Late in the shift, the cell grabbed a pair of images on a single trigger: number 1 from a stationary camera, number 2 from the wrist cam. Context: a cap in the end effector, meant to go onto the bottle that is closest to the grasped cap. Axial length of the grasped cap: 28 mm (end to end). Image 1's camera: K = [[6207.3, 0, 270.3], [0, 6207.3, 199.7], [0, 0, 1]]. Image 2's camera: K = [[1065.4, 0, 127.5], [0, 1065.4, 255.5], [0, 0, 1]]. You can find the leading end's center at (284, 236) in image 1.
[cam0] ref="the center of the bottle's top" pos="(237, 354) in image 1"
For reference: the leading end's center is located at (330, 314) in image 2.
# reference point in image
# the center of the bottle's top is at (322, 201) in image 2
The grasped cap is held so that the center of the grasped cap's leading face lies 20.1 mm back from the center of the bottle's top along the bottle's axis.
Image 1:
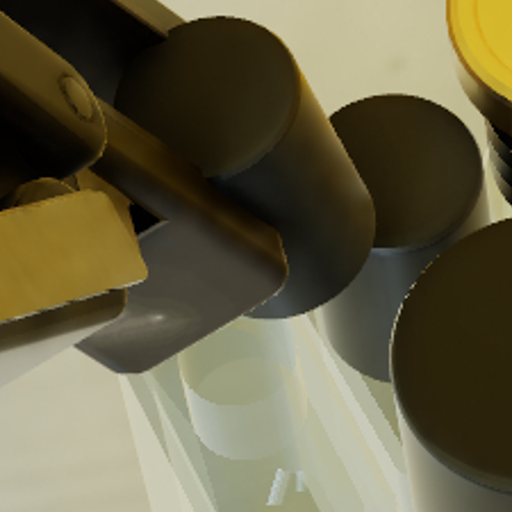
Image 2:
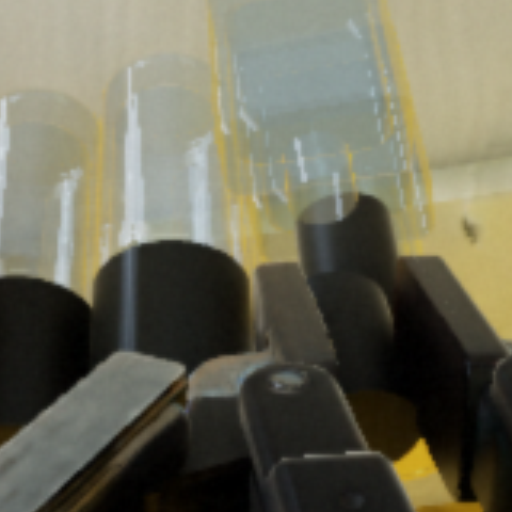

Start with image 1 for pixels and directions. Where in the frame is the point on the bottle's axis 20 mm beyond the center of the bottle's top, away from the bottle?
(216, 254)
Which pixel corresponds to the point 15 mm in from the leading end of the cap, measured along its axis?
(240, 161)
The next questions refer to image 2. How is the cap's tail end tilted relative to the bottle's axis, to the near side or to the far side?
near side
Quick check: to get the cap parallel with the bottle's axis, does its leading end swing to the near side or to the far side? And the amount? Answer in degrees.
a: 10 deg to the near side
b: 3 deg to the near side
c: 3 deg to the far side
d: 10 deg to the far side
a
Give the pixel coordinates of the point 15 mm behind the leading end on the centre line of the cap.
(346, 376)
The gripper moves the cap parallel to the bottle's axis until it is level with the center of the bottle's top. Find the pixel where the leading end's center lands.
(318, 227)
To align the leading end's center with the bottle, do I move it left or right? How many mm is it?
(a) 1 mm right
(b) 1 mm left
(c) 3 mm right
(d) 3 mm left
a
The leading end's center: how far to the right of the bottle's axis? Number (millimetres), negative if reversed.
-1
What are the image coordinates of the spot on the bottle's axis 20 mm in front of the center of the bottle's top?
(335, 287)
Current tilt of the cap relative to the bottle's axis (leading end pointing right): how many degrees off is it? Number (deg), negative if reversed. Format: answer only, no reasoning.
-4
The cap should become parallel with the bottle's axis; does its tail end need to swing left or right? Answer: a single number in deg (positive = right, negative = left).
-4
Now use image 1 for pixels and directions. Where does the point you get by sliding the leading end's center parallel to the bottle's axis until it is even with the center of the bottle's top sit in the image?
(304, 337)
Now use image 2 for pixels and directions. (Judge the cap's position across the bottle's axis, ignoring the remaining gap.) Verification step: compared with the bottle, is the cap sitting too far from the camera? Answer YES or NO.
YES
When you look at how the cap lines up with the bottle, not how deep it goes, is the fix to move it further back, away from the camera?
No
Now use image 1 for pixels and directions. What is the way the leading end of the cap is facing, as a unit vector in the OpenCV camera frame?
[0.29, 0.50, 0.82]
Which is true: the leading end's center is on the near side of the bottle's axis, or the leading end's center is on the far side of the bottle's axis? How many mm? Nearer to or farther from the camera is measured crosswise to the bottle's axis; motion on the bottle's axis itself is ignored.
0 mm
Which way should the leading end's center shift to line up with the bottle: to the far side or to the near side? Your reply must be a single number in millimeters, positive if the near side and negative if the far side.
0
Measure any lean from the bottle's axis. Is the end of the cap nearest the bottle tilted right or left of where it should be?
right
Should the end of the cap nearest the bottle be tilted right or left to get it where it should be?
left
